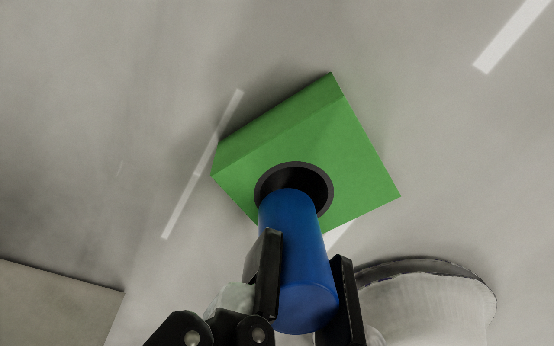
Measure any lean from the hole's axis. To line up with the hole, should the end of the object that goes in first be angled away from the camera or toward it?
toward
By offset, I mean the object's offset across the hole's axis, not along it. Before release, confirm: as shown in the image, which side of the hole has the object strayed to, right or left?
Left
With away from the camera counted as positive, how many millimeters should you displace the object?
-8.5 mm
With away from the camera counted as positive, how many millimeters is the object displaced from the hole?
8.5 mm
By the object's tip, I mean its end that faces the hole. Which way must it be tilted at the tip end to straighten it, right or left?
right
